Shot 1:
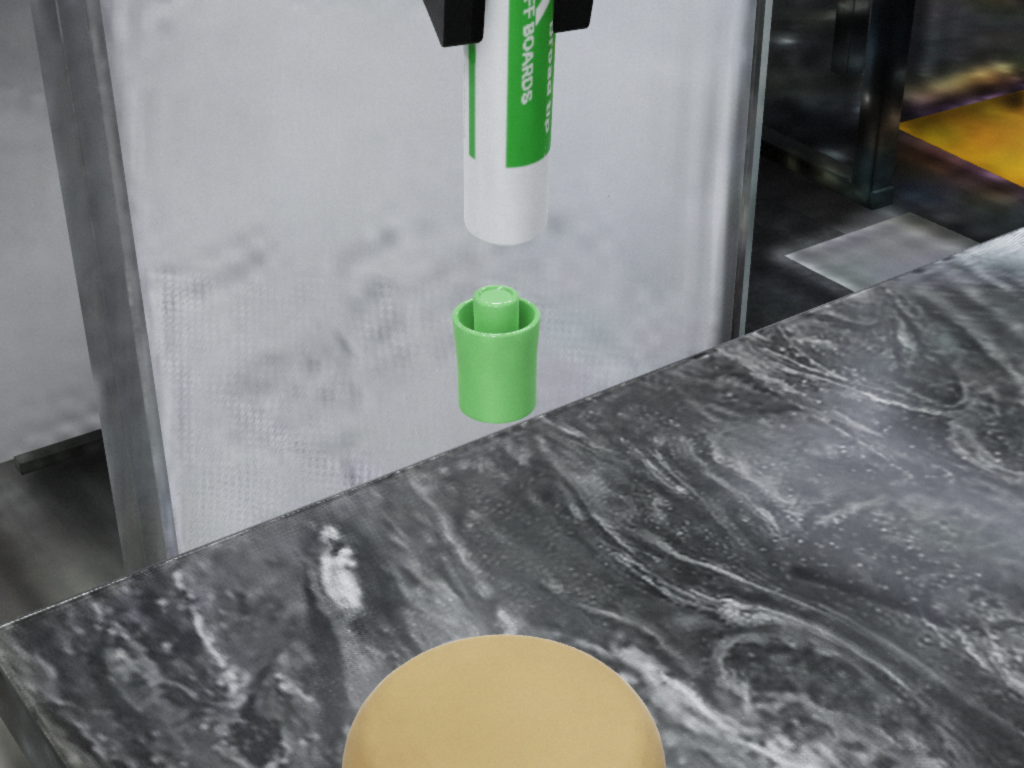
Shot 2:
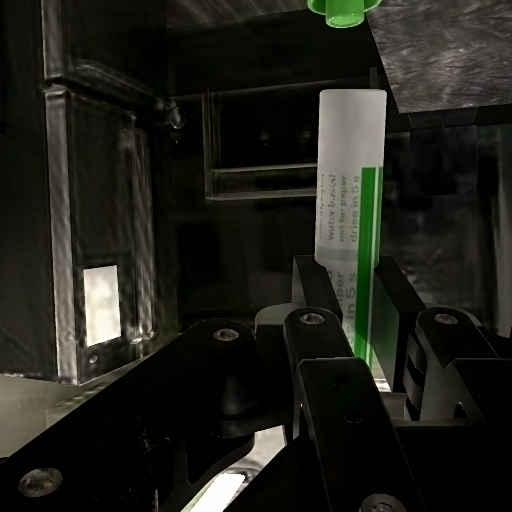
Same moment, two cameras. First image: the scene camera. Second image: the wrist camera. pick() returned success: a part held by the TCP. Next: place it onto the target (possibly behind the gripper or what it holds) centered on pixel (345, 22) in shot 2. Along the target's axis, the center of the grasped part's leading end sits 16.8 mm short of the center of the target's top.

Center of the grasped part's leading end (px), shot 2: [353, 90]
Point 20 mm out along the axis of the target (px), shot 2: [347, 101]
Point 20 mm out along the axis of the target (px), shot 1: [494, 206]
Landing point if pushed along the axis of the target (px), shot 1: [506, 295]

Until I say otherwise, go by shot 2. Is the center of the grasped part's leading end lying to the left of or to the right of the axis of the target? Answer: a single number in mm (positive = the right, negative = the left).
1.6

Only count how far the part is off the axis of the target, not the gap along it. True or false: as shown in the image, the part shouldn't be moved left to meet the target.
False
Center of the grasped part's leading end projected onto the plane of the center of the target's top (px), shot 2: [351, 23]
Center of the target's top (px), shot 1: [495, 294]
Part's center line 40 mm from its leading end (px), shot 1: [509, 48]

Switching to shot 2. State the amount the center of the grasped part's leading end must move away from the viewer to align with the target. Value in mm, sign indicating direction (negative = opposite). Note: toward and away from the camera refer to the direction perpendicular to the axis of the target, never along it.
-1.7

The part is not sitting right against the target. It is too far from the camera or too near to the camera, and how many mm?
Too far from the camera, by 1.7 mm.

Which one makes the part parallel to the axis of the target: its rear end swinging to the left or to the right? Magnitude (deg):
Right, 4°

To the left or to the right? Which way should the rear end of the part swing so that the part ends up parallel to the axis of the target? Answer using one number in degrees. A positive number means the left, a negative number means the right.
-4
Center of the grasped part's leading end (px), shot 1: [505, 222]

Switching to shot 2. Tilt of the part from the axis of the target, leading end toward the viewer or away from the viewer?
Toward
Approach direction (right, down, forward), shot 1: [0.01, 0.86, 0.51]
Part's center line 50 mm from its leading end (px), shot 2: [345, 278]

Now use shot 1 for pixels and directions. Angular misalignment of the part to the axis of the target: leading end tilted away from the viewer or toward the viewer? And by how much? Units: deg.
Away, 11°
